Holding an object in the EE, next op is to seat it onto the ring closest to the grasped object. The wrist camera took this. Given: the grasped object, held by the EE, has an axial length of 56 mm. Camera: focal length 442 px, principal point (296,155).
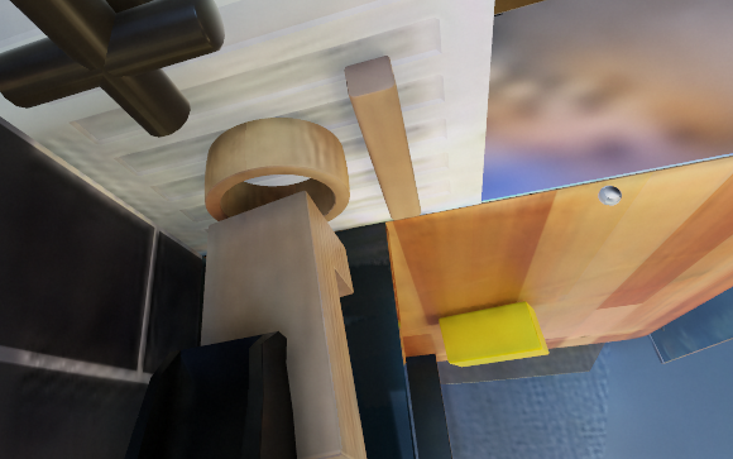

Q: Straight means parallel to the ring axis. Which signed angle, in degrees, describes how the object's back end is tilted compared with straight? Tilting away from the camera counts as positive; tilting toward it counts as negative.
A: -12.2°
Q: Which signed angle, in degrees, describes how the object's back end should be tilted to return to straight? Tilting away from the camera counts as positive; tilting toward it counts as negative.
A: +12.2°
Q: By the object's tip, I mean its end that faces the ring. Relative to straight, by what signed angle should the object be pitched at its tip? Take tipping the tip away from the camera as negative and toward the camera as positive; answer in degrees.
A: +12.2°
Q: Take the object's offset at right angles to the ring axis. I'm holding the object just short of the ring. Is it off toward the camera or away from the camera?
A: It's off away from the camera.
